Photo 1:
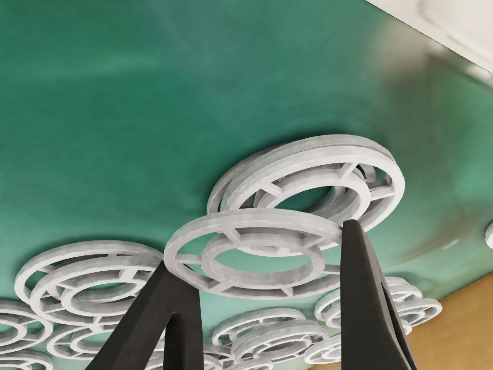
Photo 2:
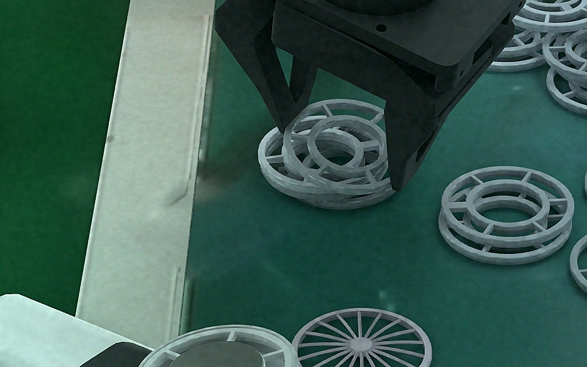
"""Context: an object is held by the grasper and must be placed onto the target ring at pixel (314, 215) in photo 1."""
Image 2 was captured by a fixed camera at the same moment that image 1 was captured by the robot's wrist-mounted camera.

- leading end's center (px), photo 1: (262, 252)
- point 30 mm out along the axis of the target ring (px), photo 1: (348, 318)
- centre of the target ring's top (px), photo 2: (322, 149)
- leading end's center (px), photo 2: (347, 150)
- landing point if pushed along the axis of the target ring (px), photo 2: (348, 166)
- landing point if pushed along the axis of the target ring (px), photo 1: (256, 228)

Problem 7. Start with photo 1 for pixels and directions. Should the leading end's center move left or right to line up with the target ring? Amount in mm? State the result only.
17 mm right

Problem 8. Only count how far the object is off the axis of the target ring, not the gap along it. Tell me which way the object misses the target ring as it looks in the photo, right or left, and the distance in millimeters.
Left, 17 millimeters
